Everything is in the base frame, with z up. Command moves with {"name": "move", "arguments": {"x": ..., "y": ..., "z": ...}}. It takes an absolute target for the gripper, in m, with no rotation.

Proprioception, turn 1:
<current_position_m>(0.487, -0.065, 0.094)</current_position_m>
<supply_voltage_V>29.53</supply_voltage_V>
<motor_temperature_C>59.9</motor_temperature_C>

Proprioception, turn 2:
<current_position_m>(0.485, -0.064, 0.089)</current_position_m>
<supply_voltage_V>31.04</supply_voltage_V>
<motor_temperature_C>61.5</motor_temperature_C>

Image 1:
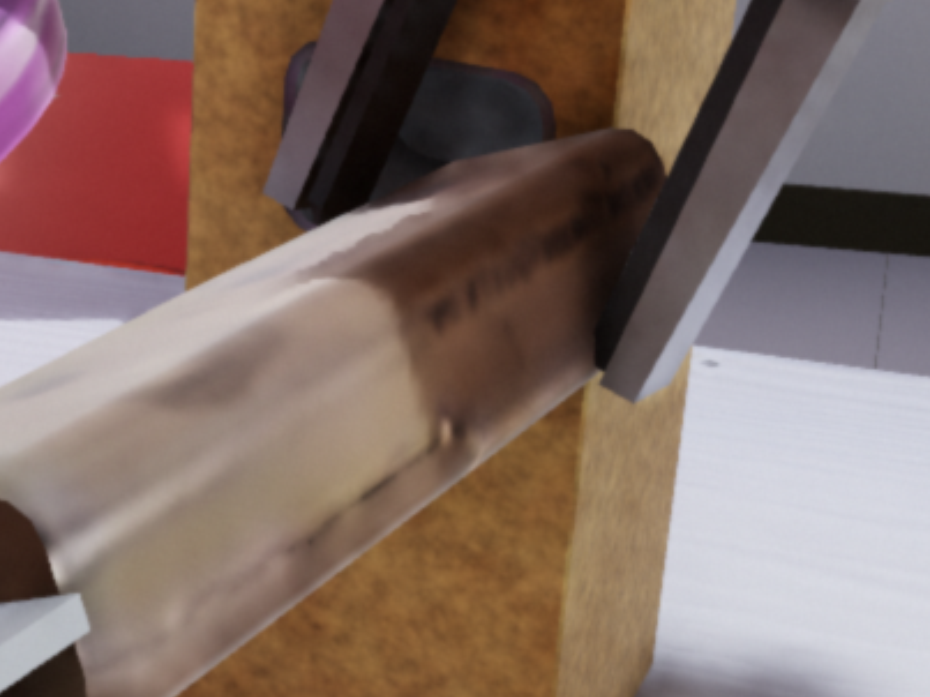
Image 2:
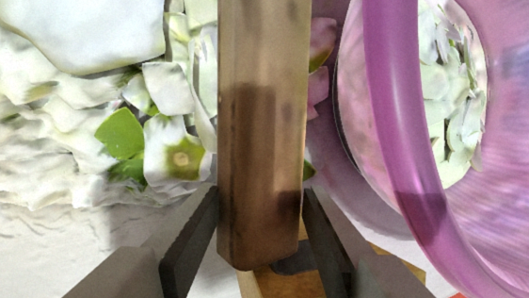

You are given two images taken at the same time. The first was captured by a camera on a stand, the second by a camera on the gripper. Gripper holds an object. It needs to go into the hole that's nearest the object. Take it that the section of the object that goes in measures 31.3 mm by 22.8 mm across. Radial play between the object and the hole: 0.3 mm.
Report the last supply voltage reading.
31.04 V
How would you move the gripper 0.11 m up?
{"name": "move", "arguments": {"x": 0.485, "y": -0.064, "z": 0.199}}
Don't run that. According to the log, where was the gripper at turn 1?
(0.487, -0.065, 0.094)
